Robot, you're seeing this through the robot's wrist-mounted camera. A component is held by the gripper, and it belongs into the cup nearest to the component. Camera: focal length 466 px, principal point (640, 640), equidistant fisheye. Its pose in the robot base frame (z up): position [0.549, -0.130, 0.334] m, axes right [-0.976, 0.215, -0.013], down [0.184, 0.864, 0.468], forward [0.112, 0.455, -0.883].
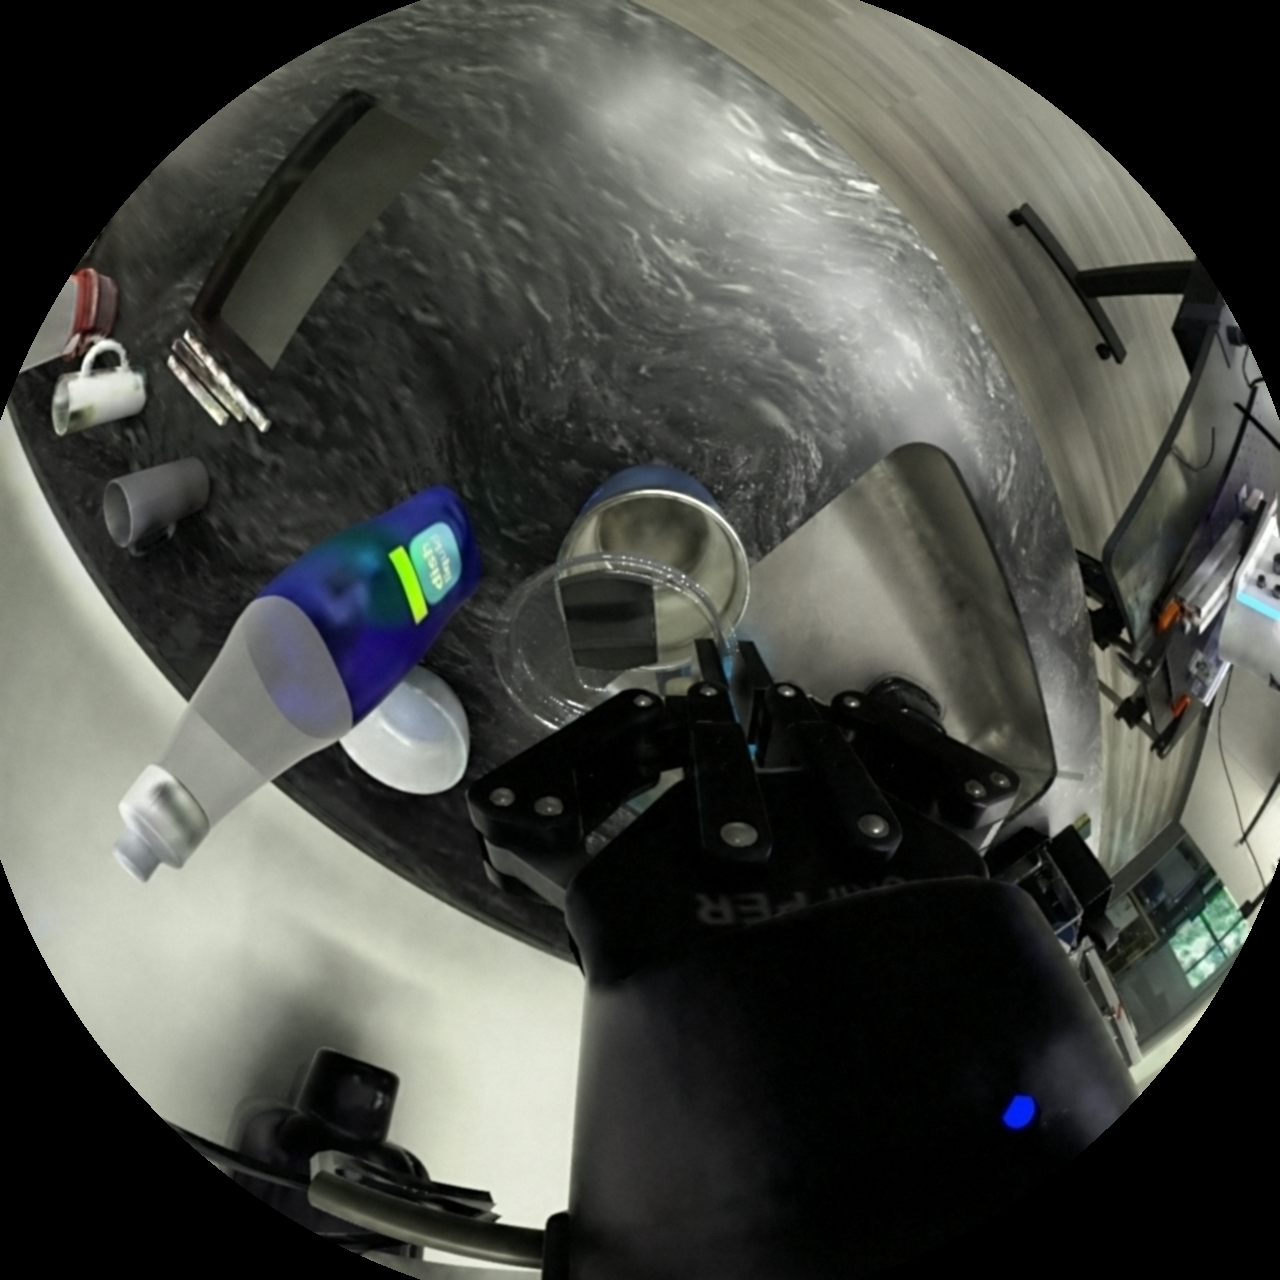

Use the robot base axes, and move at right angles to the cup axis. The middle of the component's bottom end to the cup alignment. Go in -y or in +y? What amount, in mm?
-y, 5 mm
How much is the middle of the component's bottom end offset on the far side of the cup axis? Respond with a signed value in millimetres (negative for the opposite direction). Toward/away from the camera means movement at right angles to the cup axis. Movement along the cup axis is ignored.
+9
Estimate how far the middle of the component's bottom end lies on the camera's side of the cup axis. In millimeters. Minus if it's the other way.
-9
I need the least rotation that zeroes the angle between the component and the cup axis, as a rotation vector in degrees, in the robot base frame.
[10, -3, 0]
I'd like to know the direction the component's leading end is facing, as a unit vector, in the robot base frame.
[-0.05, -0.17, -0.98]
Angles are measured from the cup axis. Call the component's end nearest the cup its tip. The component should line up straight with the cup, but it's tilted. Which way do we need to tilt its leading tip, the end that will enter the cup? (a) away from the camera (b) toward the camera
a
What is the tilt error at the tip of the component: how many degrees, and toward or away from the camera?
10° toward the camera
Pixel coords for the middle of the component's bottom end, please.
(616, 642)
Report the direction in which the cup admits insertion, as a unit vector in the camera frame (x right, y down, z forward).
[0.01, -0.47, 0.88]
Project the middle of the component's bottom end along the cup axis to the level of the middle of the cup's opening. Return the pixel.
(620, 604)
